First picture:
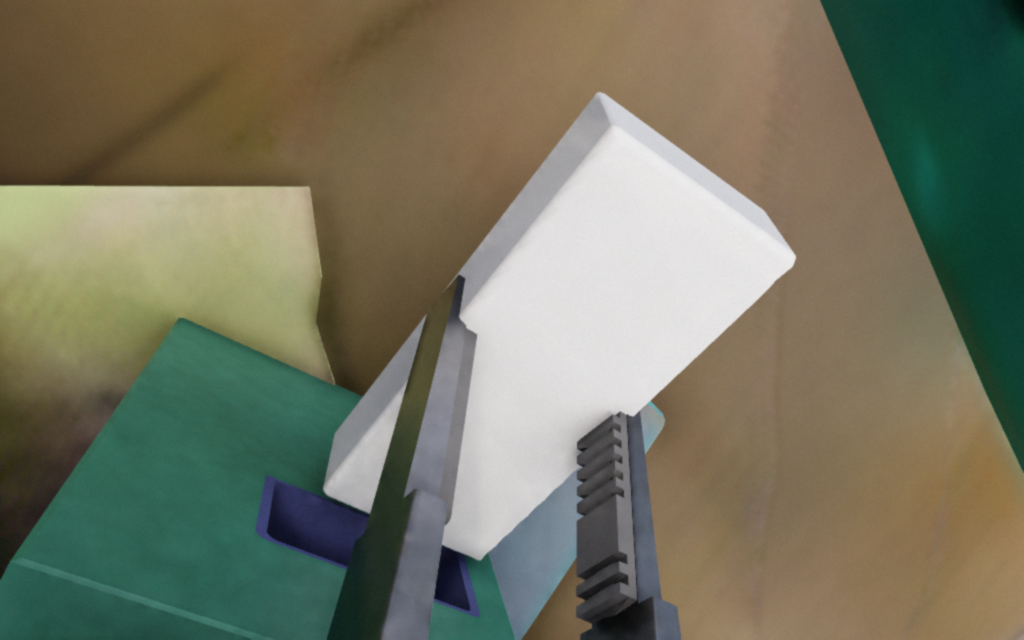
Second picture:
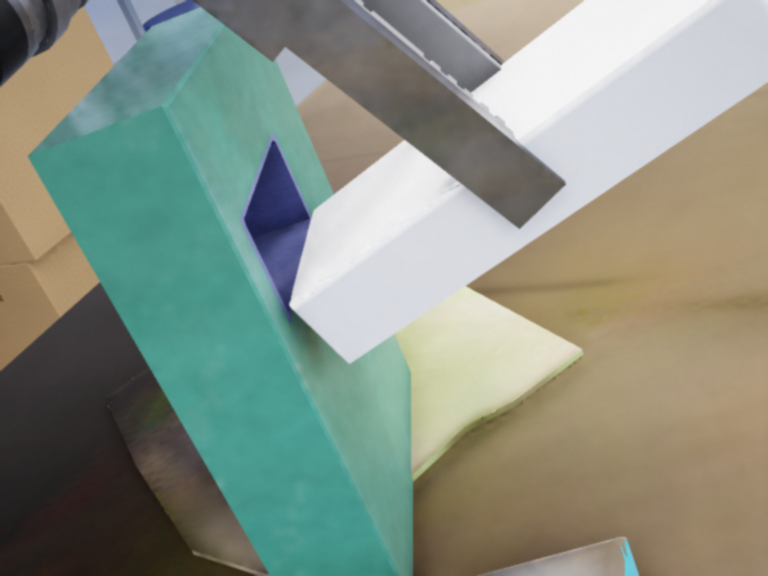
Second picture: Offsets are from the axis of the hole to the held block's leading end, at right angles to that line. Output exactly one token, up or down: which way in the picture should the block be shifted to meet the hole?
up
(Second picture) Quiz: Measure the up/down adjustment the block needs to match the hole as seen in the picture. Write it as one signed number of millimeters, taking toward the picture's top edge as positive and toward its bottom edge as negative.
+17.0 mm
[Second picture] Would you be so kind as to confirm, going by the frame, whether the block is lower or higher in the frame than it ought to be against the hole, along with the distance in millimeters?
Lower, 17.0 mm
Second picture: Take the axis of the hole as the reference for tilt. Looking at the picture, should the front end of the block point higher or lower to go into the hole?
higher
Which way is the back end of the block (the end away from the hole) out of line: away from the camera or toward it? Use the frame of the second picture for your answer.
Toward it
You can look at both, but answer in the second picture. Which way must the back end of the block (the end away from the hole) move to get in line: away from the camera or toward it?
Away from the camera
